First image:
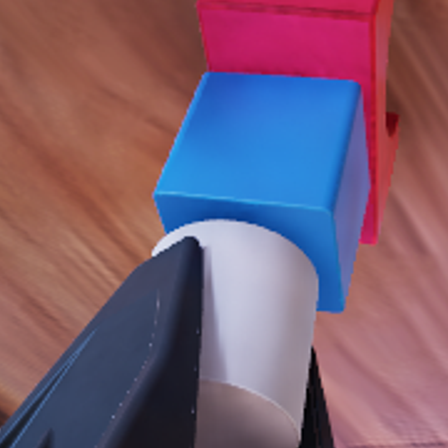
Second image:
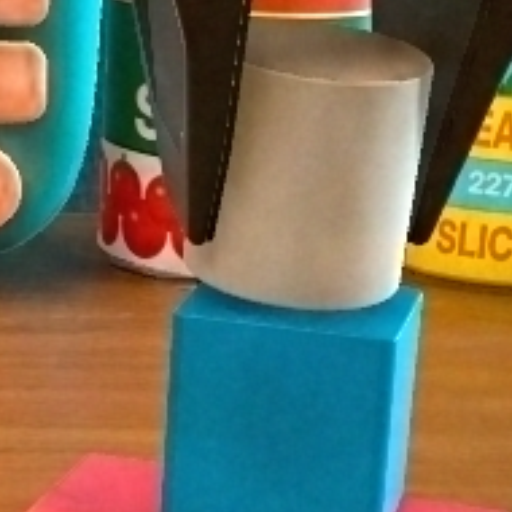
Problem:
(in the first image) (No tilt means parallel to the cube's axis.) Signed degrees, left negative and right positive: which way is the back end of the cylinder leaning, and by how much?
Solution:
+5°
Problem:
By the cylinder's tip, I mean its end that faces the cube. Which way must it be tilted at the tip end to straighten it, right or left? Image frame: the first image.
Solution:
right
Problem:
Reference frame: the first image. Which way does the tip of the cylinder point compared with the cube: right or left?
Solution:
Left
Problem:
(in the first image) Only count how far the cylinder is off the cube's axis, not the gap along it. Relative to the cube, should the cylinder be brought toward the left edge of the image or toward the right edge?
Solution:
It should be brought toward the right edge.
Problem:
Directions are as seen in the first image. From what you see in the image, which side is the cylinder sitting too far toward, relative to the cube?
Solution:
The left
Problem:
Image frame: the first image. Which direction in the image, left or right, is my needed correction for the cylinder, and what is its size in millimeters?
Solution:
Right, 1.9 mm
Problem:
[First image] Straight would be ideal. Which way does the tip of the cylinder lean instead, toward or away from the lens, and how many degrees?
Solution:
Away from the lens, 6°
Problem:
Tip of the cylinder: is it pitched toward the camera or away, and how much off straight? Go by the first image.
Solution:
Away, 6°
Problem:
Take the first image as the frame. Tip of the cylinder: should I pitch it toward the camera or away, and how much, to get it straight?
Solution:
Toward, 6°
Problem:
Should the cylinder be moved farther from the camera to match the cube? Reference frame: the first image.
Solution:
No
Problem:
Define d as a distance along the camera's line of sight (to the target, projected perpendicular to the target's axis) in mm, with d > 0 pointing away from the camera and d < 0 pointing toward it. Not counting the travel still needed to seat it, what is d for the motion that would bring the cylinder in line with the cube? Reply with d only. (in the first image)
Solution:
-2.9
